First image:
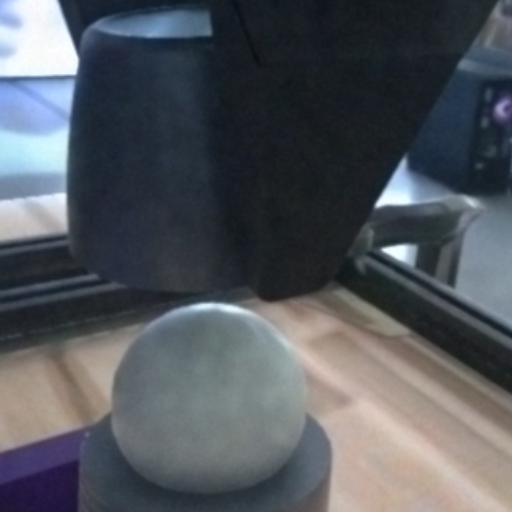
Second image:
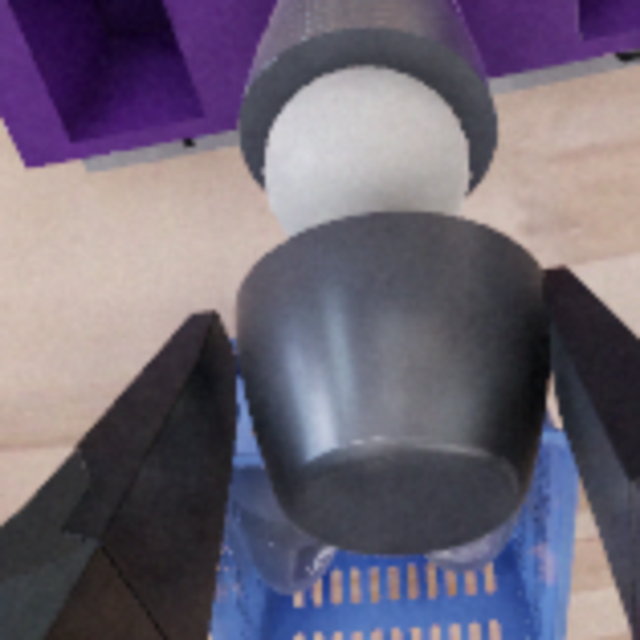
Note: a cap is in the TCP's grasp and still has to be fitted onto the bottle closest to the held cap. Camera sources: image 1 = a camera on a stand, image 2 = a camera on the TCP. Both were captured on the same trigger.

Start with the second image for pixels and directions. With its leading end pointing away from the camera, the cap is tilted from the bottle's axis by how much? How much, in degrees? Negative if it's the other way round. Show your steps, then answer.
Leading end at (393, 315)
30 mm back along its center line: (405, 500)
If it were straight, that would be at (402, 486)
The difference has a component of 15.0 px farther from the camera
At about 4.49 px/mm, that's 15.0 / 4.49 = 3.3 mm
Its back end leans asin(3.3 / 30) = 6° that way, so its leading end points closer to the camera
Answer: -6

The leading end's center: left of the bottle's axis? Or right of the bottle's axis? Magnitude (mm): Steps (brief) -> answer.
Leading end at (393, 315), bottle at (368, 237)
Gap along the axis ≈ 16.7 mm
Pushed straight on, it lands at (388, 236)
Its miss has a component of 19.8 px right
Scale that way ≈ 6.55 px/mm
Offset = 19.8 / 6.55 = 3.0 mm
Answer: right, 3.0 mm
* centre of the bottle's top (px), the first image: (211, 313)
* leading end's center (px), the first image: (219, 225)
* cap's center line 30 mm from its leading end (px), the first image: (200, 28)
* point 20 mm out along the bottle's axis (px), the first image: (213, 199)
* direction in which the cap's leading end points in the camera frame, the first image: [0.02, 0.90, 0.44]
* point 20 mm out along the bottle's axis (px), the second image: (372, 333)
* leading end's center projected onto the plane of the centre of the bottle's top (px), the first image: (218, 321)

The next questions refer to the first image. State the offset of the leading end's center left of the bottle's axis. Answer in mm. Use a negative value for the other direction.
-1.0
